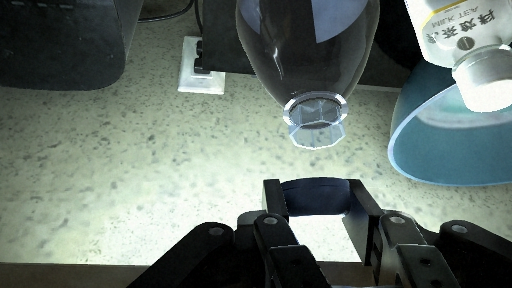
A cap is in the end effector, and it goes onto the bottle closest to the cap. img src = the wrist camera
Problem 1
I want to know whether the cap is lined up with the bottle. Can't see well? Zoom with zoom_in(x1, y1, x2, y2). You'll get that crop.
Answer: zoom_in(220, 80, 380, 240)
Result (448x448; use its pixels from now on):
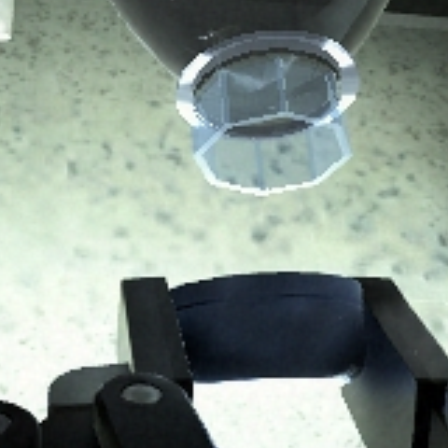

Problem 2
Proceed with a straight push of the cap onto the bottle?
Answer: Not yet. Tilt the cap's rear end 13 degrees towards the camera, pivoting on its leading end. Shift the cap 4.4 mm right and 1.8 mm towards the camera. Then slide it straight on.
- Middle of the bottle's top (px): (273,156)
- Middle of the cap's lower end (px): (258,292)
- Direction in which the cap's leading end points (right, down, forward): [-0.03, -0.96, 0.29]
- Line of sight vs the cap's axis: 80 degrees
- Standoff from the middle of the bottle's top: 23.9 mm
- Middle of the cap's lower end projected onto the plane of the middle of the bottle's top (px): (247,164)
